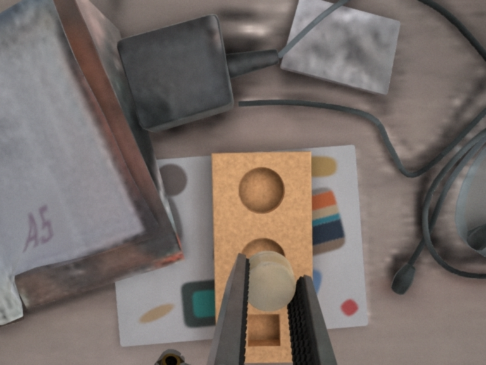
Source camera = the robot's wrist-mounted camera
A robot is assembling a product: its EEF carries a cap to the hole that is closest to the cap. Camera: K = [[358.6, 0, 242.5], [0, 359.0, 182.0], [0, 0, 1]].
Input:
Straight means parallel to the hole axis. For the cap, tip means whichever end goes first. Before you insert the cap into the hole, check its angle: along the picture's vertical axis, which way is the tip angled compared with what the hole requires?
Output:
Up
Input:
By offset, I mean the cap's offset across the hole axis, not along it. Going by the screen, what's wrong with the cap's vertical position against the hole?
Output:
It's high
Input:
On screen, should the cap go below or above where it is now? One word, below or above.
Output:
below
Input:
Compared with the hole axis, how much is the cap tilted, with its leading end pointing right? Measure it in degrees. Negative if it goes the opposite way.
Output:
-2
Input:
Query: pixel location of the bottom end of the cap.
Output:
(266, 274)
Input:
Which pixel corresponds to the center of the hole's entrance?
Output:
(262, 260)
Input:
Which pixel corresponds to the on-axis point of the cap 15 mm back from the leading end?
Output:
(269, 286)
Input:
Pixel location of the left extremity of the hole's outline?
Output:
(239, 260)
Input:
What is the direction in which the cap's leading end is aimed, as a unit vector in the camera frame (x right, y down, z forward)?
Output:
[-0.03, -0.17, 0.99]
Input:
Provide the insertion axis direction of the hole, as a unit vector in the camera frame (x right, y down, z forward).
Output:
[0.01, -0.04, 1.00]
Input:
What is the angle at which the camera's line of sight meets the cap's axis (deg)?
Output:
25 degrees
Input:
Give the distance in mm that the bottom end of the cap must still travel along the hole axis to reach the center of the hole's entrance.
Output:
Can't tell exactly when looking along the axis: about 48 to 77 mm. A side view would settle it.
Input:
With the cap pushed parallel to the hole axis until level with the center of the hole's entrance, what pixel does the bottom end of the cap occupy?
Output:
(262, 250)
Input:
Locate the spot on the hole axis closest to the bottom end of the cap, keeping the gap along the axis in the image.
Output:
(266, 287)
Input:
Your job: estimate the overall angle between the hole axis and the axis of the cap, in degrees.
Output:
8 degrees
